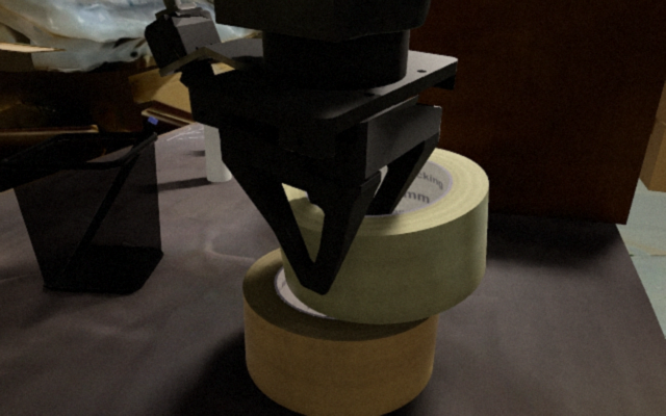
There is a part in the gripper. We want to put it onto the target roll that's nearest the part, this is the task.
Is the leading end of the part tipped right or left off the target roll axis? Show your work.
Leading end at (382, 259)
30 mm back along its center line: (379, 212)
If it were straight, that would be at (386, 210)
The difference has a component of 6.9 px left
At about 1.85 px/mm, that's 6.9 / 1.85 = 3.7 mm
Its top leans asin(3.7 / 30) = 7° that way, so its leading end points right
So: right
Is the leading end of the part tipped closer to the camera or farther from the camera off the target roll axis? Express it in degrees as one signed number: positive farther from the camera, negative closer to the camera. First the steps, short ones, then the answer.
If it were straight, the part would be seen about 62° from end-on
It's seen about 57° from end-on
Its top leans 62 - 57 = 5° closer to the camera, so its leading end points farther from the camera
So: 5
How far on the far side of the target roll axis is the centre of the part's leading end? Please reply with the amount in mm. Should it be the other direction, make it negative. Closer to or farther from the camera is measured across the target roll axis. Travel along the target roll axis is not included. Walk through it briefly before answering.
Leading end at (382, 259), target roll at (342, 280)
Gap along the axis ≈ 12.8 mm
Pushed straight on, it lands at (381, 278)
Its miss has a component of 4.4 px farther from the camera
Scale that way ≈ 0.88 px/mm
Offset = 4.4 / 0.88 = 5.0 mm
So: 5.0
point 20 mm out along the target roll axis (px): (343, 249)
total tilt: 9°
